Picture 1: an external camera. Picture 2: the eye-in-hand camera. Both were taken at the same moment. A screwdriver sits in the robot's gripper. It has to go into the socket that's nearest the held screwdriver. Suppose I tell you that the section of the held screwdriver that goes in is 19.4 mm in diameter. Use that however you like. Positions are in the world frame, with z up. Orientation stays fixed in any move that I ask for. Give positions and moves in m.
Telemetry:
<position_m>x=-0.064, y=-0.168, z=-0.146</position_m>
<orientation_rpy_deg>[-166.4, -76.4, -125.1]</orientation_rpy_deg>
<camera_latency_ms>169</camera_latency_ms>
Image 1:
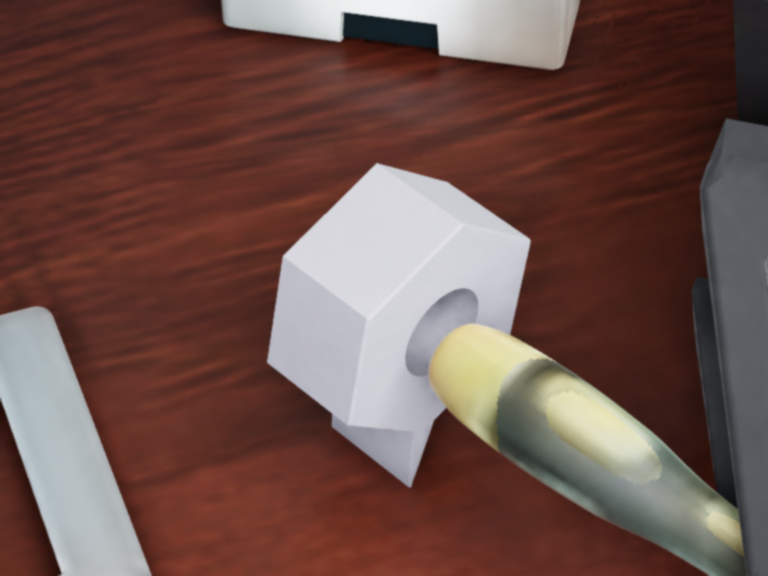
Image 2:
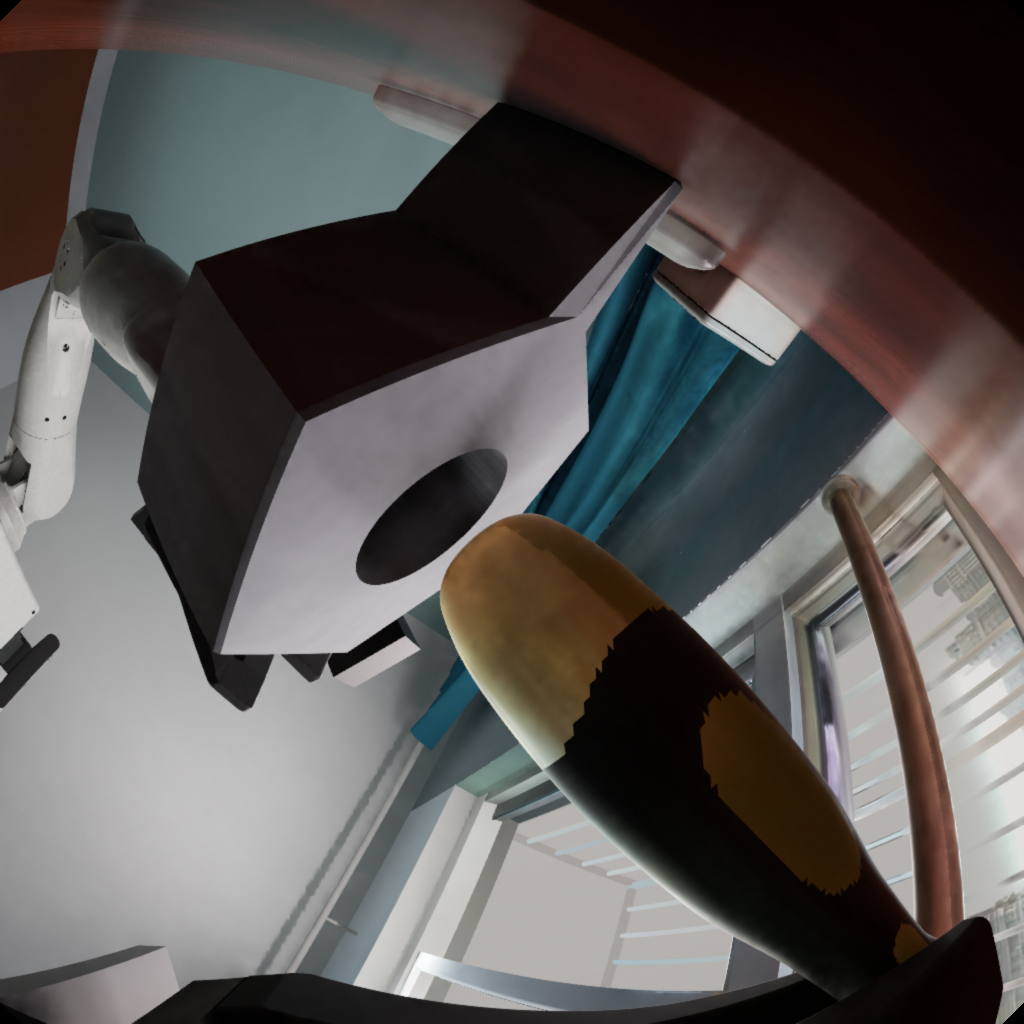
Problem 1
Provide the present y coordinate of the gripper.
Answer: -0.168
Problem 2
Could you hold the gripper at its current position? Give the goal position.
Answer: x=-0.064, y=-0.168, z=-0.146
